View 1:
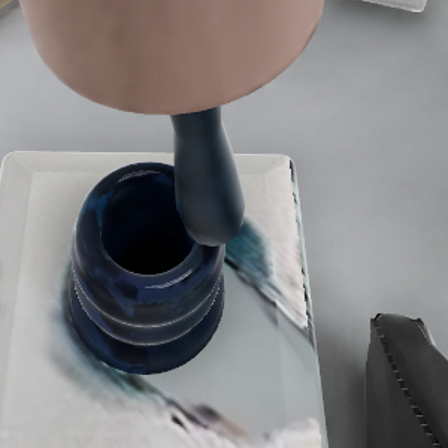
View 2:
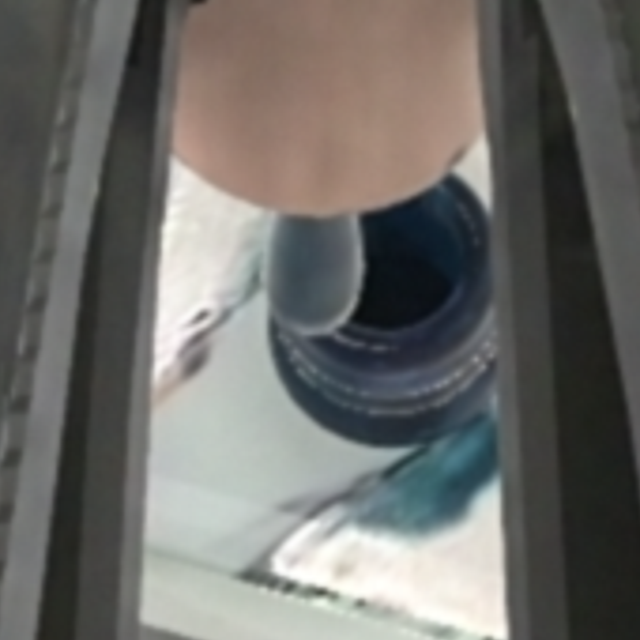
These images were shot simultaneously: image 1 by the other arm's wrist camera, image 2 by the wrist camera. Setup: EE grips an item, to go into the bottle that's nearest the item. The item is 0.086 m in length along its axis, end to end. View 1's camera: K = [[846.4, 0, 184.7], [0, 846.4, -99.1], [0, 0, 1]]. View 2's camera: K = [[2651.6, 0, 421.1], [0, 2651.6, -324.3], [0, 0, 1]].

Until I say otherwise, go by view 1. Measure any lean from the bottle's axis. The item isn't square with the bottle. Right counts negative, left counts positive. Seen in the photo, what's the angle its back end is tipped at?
9°
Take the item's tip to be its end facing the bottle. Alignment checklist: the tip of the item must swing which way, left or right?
left
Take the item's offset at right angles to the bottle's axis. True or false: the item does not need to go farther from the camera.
False
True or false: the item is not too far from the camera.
True
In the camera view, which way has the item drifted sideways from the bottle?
To the right
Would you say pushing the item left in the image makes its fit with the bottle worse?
No
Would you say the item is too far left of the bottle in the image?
No
